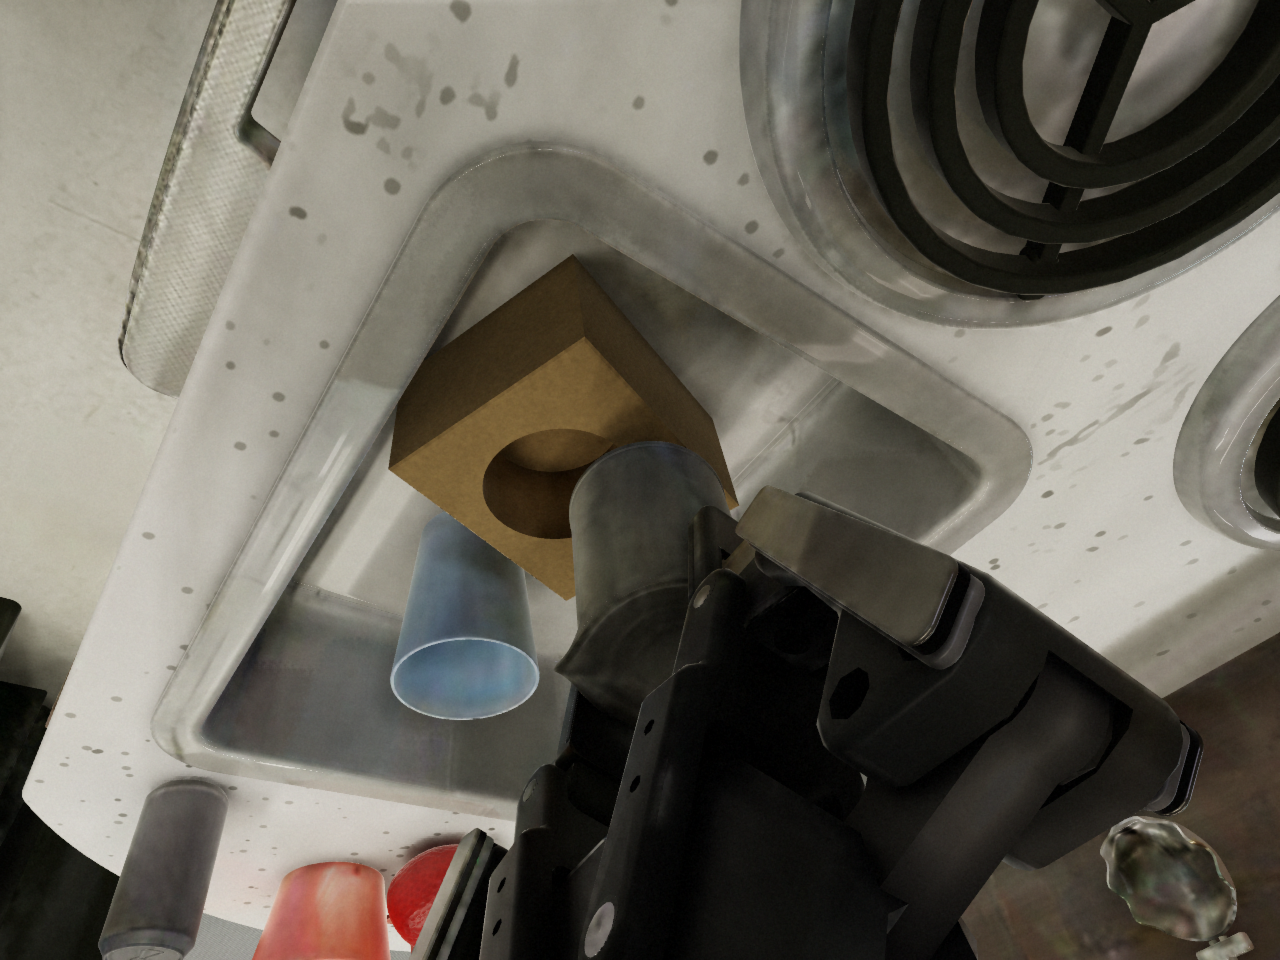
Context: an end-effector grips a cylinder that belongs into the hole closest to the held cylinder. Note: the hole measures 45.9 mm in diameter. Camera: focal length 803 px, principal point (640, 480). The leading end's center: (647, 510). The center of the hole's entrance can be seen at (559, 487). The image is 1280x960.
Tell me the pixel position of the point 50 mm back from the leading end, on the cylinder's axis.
(671, 628)
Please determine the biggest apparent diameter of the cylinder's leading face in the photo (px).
156 px
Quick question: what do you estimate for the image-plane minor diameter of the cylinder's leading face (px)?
132 px
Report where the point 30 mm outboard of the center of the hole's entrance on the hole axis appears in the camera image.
(565, 562)
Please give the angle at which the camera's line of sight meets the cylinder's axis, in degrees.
32°
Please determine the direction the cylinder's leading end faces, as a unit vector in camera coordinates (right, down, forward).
[-0.10, -0.49, 0.86]
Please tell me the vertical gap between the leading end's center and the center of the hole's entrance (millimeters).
23.0 mm
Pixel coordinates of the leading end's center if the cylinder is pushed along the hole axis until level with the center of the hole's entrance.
(637, 455)
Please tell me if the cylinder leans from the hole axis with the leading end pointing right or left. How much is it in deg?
right, 1°
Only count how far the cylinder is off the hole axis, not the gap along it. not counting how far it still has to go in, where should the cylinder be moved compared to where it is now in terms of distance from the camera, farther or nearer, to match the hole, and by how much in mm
farther, 8.6 mm
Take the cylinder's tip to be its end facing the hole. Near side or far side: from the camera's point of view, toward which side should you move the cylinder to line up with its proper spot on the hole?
Far side
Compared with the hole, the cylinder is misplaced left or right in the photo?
Right
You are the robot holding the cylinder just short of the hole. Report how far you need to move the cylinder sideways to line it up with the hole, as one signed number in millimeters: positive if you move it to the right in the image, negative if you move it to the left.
-24.3 mm
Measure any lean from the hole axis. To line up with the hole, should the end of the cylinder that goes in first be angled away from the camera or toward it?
toward
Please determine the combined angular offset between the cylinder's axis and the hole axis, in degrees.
14°
